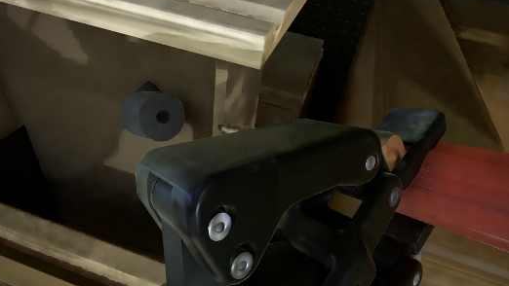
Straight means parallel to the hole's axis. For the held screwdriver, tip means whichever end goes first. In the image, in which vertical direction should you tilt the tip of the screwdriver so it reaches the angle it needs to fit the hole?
Down
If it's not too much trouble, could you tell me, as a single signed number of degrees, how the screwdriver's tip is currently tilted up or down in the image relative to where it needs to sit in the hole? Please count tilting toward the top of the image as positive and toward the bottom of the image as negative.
+2.8°
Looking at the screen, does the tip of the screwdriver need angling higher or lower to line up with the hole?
Lower
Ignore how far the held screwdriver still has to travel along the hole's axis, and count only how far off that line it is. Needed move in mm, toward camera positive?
-5.7 mm
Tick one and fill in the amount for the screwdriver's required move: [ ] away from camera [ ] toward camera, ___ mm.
Away from camera, 5.7 mm
